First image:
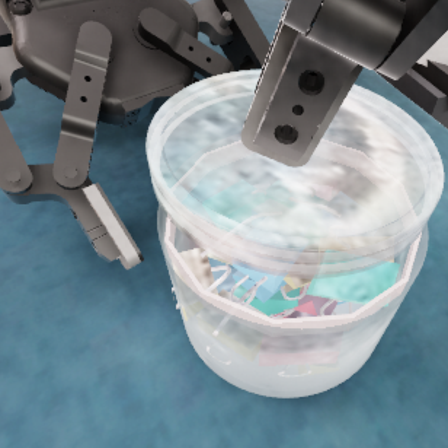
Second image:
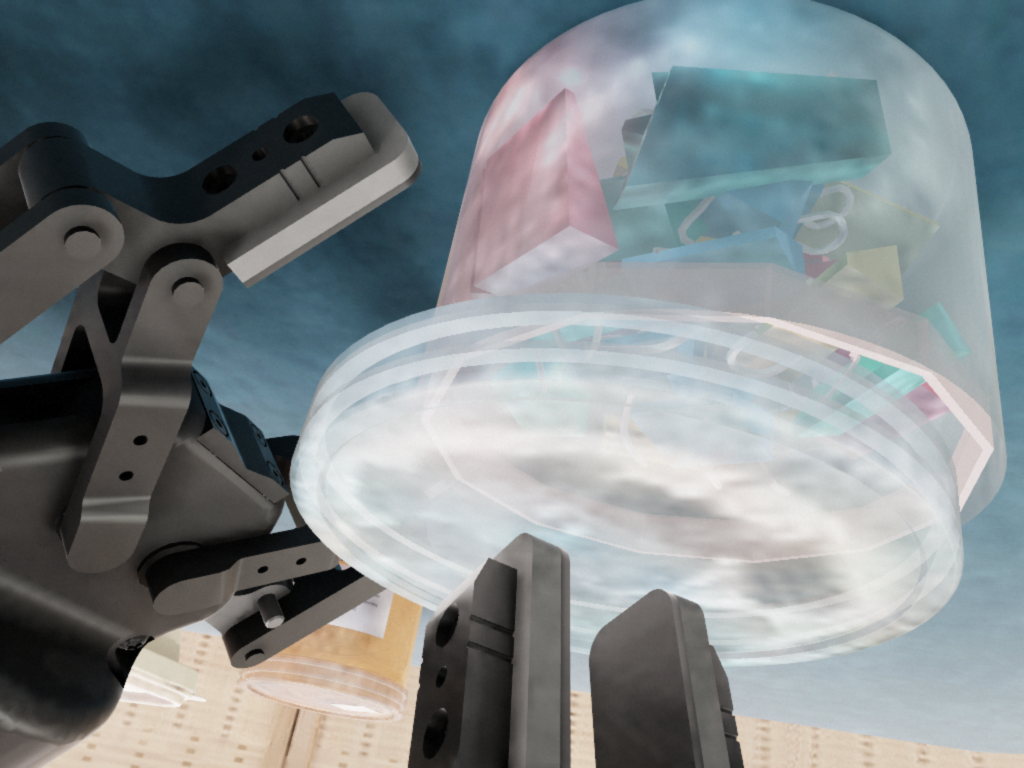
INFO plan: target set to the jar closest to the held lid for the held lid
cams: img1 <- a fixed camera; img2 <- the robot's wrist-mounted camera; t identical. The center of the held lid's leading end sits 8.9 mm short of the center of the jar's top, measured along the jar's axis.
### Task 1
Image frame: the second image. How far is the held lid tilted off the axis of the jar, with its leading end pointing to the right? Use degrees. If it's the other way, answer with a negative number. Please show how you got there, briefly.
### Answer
Leading end at [614, 490]
10 mm back along its center line: [607, 546]
If it were straight, that would be at [607, 548]
The difference has a component of 0.6 px to the left
At about 6.35 px/mm, that's 0.6 / 6.35 = 0.1 mm
Its tail end leans asin(0.1 / 10) = 1° that way, so its leading end points to the right
So: 1
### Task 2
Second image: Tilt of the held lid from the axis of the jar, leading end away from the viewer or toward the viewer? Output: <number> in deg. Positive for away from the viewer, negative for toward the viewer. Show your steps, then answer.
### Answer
Leading end at [614, 490]
10 mm back along its center line: [607, 546]
If it were straight, that would be at [607, 548]
The difference has a component of 1.2 px toward the viewer
At about 2.21 px/mm, that's 1.2 / 2.21 = 0.5 mm
Its tail end leans asin(0.5 / 10) = 3° that way, so its leading end points away from the viewer
So: 3
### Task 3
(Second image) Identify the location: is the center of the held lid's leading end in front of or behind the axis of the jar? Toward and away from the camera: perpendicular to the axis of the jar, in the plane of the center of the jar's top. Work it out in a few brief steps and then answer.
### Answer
The second image: leading end at [614, 490], jar at [688, 465]
The first image: leading end at [295, 167], jar at [295, 210]
Let g be the gap along the axis, d the offset away from the second image's camera, and s the offset to the right in the second image
s ≈ -11.8 mm
In the second image it looks 5.1 mm out along the axis: 0.9 g + 0.43 d + 0.02 s = 5.1
In the first image it looks -1.8 mm across the axis (right is positive): -0.81 d + 0.59 s = -1.8
Solving: g = 9.0 mm, d = -6.4 mm
So: in front
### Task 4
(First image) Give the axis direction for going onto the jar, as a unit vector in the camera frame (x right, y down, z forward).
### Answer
[-0.08, 0.62, 0.78]
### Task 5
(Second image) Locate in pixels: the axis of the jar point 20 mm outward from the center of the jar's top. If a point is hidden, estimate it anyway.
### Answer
[679, 577]
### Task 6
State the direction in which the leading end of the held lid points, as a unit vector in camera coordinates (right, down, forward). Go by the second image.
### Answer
[0.18, -0.83, 0.53]
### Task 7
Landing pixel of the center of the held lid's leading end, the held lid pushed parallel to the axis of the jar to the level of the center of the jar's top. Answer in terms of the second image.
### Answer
[620, 442]
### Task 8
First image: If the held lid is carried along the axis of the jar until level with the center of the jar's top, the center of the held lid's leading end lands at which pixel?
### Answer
[293, 185]
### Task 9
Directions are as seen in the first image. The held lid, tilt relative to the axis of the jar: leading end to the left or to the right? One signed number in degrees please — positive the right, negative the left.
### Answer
-2
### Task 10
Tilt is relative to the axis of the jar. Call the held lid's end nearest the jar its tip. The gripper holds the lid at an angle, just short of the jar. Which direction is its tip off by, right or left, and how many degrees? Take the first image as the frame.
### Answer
Left, 2 degrees
